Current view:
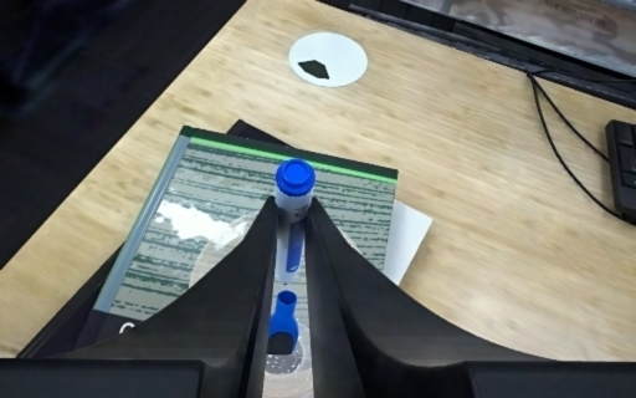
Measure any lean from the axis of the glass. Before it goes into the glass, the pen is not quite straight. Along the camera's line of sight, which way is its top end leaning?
Toward the camera
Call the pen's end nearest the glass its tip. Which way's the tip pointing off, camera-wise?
Away from the camera.
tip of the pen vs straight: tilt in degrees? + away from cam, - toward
+6.2°
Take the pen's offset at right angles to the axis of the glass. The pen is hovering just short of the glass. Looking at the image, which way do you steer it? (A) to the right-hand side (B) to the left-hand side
B
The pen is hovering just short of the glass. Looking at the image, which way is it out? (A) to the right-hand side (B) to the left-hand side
A
